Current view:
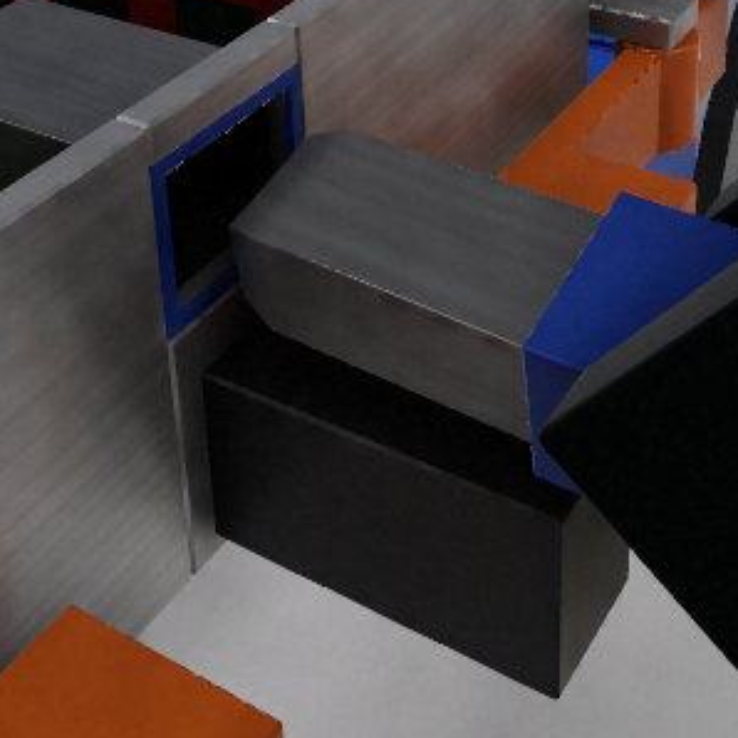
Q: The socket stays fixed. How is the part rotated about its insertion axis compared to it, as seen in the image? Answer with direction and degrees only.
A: counterclockwise 13 degrees

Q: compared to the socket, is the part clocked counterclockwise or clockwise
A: counterclockwise

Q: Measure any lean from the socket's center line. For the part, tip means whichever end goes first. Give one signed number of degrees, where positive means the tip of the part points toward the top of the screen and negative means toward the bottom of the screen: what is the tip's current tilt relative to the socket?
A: 2
